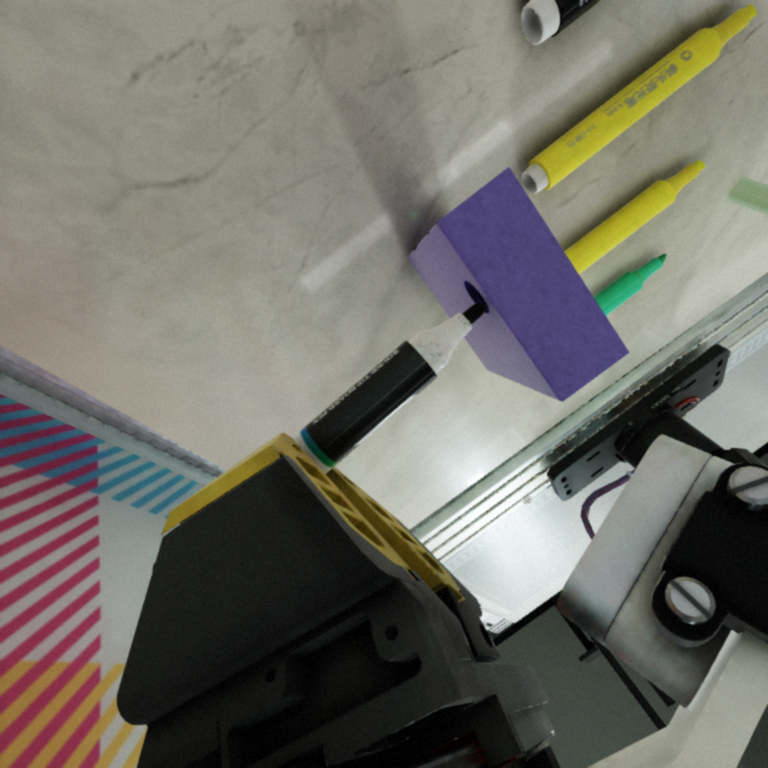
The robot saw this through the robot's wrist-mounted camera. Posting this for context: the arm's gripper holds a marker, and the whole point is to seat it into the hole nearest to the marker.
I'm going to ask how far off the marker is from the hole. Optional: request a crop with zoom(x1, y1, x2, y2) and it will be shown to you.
zoom(390, 240, 540, 390)
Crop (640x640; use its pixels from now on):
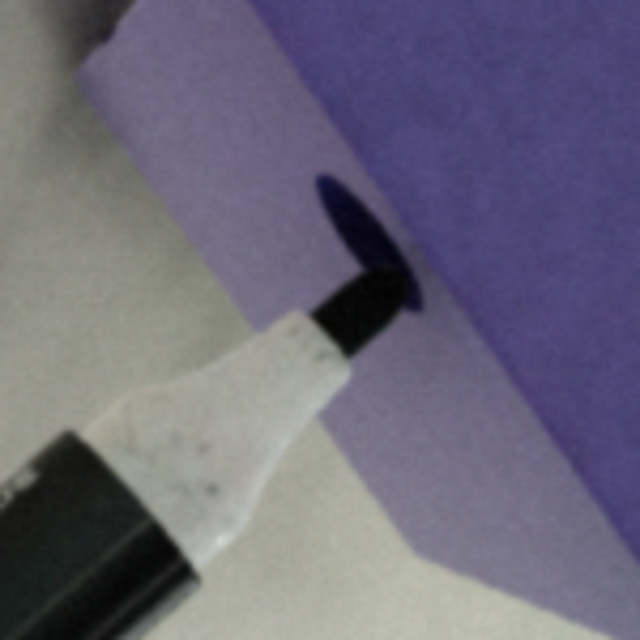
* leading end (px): [402, 273]
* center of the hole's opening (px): [369, 244]
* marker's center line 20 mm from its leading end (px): [195, 452]
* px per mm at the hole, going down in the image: 13.0
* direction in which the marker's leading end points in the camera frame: [0.76, -0.65, -0.03]
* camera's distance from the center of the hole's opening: 15.1 cm
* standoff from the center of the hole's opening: 1 mm
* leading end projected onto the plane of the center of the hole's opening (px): [413, 265]
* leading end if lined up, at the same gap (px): [359, 251]
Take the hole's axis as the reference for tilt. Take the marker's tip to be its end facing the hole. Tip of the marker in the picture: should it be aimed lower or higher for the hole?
lower
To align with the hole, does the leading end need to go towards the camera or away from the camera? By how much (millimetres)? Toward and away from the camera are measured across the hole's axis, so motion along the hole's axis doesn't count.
7 mm away
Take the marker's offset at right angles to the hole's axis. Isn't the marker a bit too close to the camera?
Yes
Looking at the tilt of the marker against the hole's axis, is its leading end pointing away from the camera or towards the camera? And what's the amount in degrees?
1 degree away
